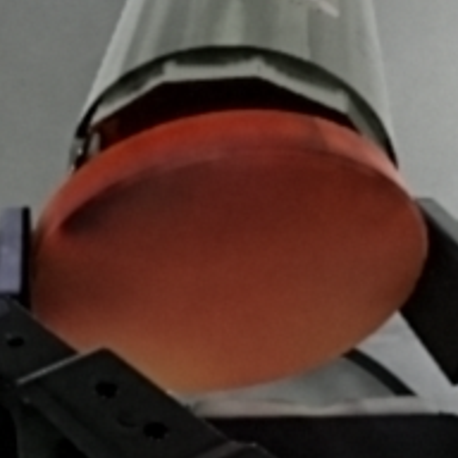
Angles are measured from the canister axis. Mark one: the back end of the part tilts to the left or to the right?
right

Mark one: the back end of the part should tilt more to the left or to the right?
left

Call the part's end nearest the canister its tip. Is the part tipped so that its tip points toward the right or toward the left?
Its tip points toward the left.

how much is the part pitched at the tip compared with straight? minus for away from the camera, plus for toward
+7°

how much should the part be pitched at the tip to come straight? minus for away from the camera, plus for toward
-7°

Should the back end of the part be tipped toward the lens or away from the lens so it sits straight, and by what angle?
Toward the lens, 7°
